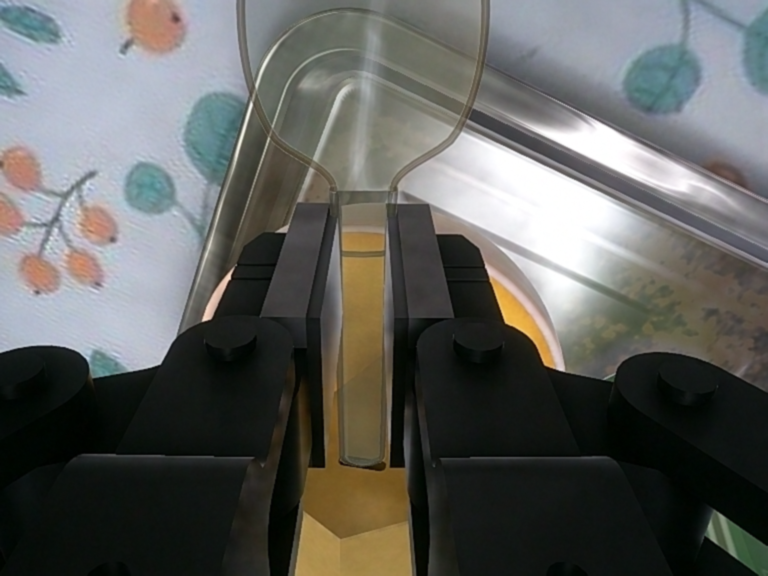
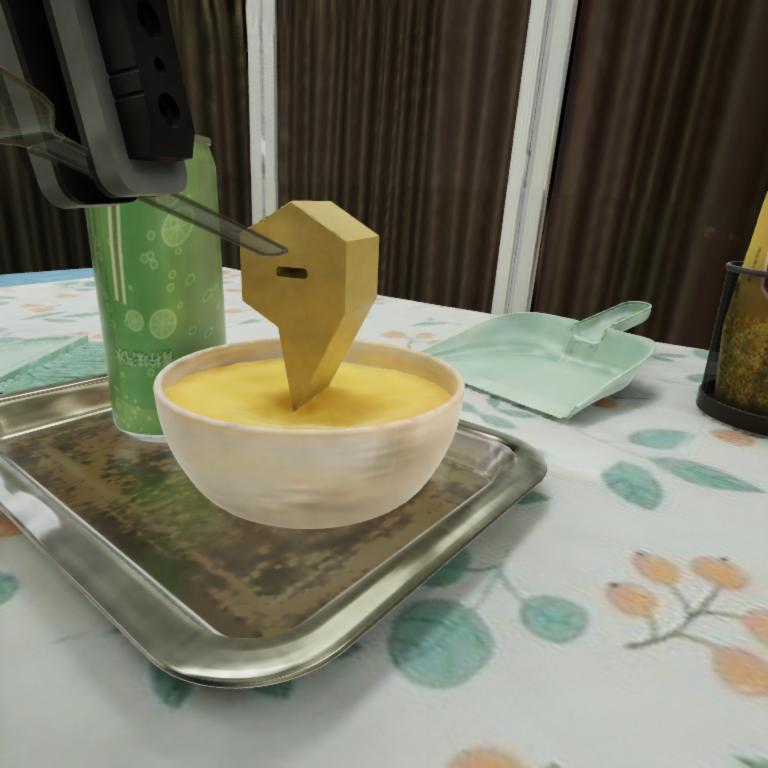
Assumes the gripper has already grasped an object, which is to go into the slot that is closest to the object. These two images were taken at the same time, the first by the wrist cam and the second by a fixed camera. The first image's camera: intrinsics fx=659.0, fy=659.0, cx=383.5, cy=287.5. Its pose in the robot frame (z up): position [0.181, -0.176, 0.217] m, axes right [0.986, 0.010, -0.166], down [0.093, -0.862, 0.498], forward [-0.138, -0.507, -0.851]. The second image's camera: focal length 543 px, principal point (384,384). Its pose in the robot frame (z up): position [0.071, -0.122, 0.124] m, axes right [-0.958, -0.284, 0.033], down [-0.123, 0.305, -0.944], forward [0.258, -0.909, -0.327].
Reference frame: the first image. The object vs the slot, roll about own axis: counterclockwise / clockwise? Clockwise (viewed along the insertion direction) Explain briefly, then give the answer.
Across its leading end, its midline runs from (346,465) to (378,464)
Matched to the slot, that would run from (346,461) to (378,467)
So it's rolled about 13° counterclockwise
Answer: Counterclockwise
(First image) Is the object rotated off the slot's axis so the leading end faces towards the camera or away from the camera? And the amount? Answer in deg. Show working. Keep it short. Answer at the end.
If it were straight, the object would be seen about 44° from end-on
It's seen about 27° from end-on
Its back end leans 44 - 27 = 17° towards the camera, so its leading end points away from the camera
Answer: 17° away
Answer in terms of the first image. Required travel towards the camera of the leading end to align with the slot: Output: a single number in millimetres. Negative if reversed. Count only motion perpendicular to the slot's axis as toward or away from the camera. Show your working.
The first image: leading end at (362,464), slot at (362,463)
The second image: leading end at (279,254), slot at (291,272)
Let g be the gap along the axis, d the offset away from the first image's camera, and s the offset to the right in the first image
s ≈ 0.0 mm
In the first image it looks -0.4 mm out along the axis: 0.7 g + 0.71 d = -0.4
In the second image it looks -6.8 mm across the axis (down is positive): 0.99 d - 0.11 s = -6.8
Solving: g = 6.4 mm, d = -6.9 mm
Answer: -6.9
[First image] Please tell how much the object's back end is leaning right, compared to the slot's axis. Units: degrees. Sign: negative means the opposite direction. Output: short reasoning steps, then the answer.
Leading end at (362,464)
50 mm back along its center line: (362,338)
If it were straight, that would be at (366,285)
The difference has a component of 2.3 px left
At about 5.2 px/mm, that's 2.3 / 5.2 = 0.4 mm
Its back end leans asin(0.4 / 50) = 0° that way
Answer: 0
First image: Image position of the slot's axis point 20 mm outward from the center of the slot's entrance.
(363,402)
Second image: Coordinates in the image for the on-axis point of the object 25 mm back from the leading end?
(236,235)
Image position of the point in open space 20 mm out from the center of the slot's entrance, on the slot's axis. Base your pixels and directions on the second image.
(262,279)
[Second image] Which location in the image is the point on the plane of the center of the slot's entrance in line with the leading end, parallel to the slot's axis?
(288,252)
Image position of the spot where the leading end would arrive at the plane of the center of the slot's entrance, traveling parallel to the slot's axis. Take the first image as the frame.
(361,483)
